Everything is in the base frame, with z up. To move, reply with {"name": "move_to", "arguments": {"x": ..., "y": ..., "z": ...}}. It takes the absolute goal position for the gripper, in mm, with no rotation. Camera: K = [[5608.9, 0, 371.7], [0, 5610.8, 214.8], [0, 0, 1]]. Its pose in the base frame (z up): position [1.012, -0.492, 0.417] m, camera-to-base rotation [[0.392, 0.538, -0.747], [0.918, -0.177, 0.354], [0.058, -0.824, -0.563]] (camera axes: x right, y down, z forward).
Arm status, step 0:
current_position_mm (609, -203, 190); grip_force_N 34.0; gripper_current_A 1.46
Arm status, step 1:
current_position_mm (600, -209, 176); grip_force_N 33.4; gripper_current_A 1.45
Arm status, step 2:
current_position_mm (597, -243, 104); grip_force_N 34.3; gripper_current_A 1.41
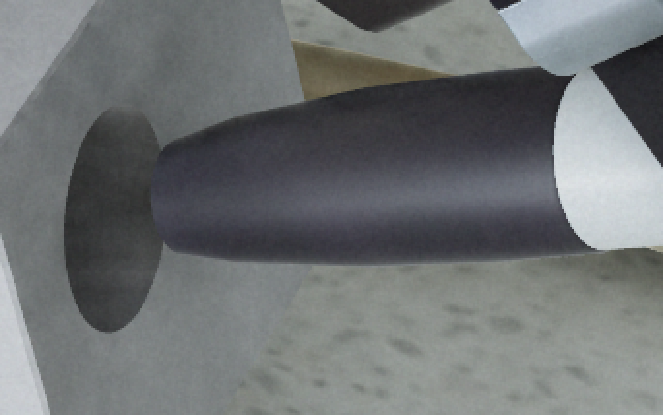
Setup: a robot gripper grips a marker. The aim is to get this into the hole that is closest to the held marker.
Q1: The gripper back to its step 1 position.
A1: {"name": "move_to", "arguments": {"x": 600, "y": -209, "z": 176}}

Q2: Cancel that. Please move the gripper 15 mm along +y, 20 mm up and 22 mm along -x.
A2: {"name": "move_to", "arguments": {"x": 575, "y": -228, "z": 124}}
